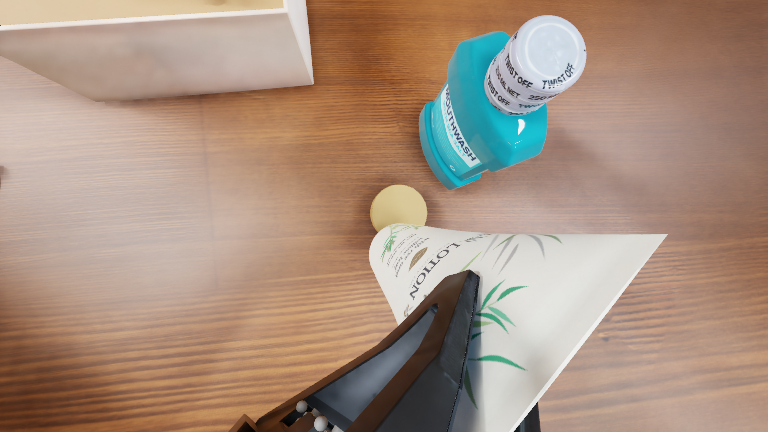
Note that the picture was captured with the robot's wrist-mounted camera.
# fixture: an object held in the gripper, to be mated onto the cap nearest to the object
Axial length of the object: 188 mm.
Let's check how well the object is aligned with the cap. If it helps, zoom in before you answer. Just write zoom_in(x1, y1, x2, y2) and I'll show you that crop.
zoom_in(300, 140, 510, 350)
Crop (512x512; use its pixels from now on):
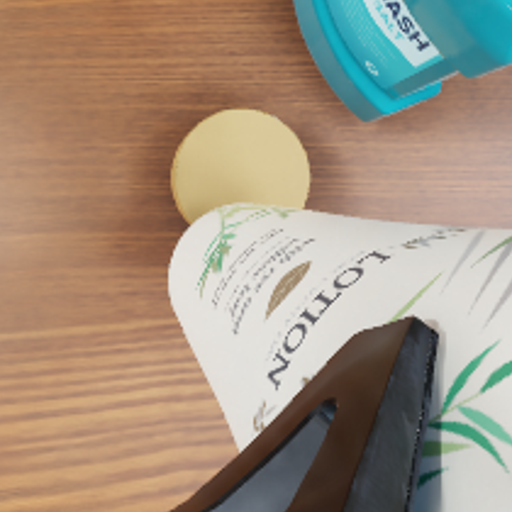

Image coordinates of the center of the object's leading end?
(242, 278)

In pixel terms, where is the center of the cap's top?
(242, 176)

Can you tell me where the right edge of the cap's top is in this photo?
(311, 176)

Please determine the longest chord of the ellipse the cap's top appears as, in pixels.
139 px

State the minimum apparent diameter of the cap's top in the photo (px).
136 px

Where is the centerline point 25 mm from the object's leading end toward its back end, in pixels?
(260, 290)

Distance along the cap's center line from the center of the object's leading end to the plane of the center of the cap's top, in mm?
Can't tell exactly when looking along the axis: roughly 0 to 20 mm. A side view would help.

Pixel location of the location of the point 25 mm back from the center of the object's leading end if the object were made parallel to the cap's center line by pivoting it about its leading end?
(253, 284)

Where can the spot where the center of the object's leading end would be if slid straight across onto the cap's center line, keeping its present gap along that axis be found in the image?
(249, 173)

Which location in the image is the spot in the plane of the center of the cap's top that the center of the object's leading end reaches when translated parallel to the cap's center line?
(236, 274)

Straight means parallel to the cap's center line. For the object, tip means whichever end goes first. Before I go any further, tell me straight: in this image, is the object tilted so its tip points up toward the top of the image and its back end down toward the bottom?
Yes

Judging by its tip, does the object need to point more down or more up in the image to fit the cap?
down

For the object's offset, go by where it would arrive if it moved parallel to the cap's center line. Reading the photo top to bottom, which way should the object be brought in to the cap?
Toward the top

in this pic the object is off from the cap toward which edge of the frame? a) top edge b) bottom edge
b

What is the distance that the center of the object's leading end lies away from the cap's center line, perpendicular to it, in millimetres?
33.4 mm
